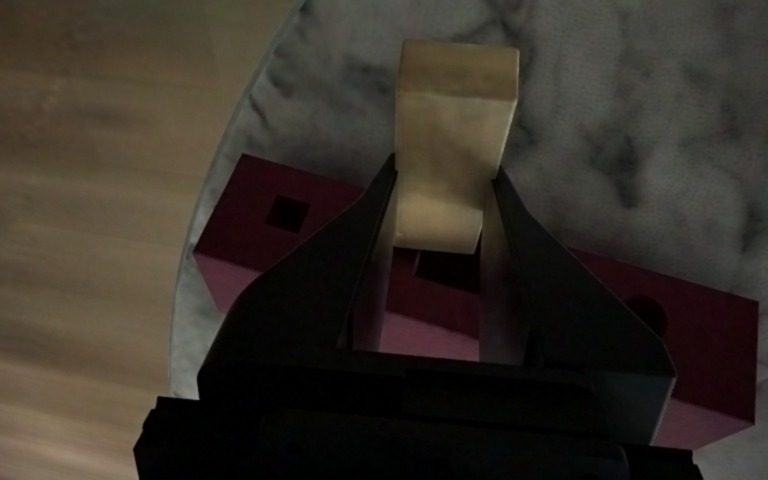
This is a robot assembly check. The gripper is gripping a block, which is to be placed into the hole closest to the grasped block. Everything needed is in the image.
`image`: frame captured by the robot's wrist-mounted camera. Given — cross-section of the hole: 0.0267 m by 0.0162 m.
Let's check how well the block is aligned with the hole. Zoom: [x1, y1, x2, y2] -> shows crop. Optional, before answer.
[230, 10, 650, 430]
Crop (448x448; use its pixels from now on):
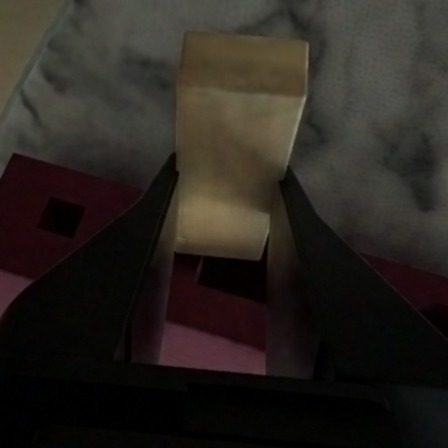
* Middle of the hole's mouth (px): (244, 271)
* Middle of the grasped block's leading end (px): (219, 235)
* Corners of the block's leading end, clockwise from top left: (179, 210), (263, 218), (260, 262), (174, 253)
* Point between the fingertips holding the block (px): (229, 179)
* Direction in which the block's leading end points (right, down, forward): [0.01, 0.43, 0.90]
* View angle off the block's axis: 27 degrees
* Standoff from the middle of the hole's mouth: 5.1 mm
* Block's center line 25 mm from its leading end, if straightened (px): (230, 188)
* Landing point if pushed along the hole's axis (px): (217, 244)
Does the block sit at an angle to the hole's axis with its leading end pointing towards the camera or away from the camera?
Away
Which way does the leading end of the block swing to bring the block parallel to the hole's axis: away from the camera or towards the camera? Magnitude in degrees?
3 degrees towards
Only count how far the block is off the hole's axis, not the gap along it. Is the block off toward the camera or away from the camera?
away from the camera
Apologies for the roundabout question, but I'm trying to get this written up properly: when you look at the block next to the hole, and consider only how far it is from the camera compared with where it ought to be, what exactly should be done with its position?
Move it closer to the camera
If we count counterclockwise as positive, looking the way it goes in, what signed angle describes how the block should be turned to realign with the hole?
-11°
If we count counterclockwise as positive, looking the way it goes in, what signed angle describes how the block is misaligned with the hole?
11°
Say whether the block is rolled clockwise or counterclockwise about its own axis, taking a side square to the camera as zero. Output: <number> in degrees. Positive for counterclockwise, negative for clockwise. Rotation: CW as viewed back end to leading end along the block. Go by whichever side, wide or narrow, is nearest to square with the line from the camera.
3
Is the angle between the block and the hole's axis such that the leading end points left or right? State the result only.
Right
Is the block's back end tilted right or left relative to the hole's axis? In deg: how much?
2 degrees left
